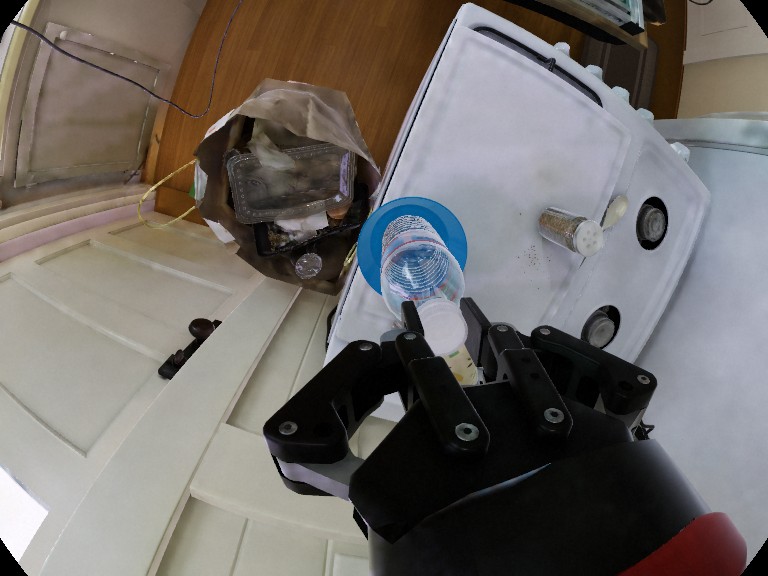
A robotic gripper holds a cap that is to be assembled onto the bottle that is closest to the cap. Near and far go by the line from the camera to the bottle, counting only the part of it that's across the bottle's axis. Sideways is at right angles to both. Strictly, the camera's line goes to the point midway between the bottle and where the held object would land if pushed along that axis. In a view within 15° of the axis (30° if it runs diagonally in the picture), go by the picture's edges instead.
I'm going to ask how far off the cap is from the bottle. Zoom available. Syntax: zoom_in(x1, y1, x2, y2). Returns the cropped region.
zoom_in(390, 250, 490, 350)
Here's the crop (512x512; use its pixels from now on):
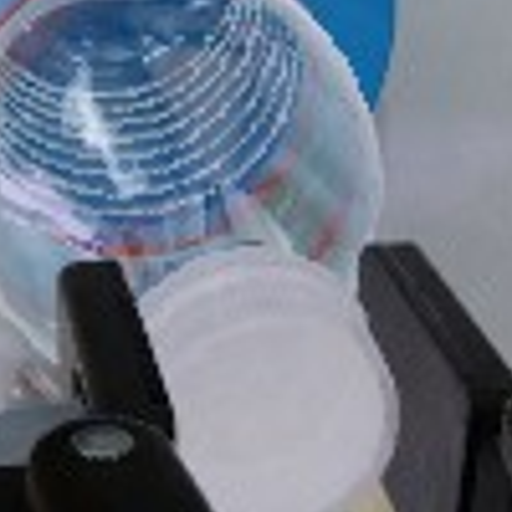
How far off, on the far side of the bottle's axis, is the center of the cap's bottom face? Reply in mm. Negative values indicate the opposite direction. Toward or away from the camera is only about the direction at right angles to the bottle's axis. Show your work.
Leading end at (242, 370), bottle at (215, 330)
Gap along the axis ≈ 20.5 mm
Pushed straight on, it lands at (214, 289)
Its miss has a component of 39.2 px towards the camera
Scale that way ≈ 7.53 px/mm
Offset = 39.2 / 7.53 = 5.2 mm
Answer: -5.2
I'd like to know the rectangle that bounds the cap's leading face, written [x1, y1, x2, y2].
[110, 246, 370, 484]
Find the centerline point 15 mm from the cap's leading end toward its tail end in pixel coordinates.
(271, 439)
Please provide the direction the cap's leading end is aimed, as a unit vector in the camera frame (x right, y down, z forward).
[-0.04, -0.36, 0.93]
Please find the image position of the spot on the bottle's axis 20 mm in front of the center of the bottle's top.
(242, 411)
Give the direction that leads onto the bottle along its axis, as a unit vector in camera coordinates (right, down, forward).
[-0.01, -0.37, 0.93]
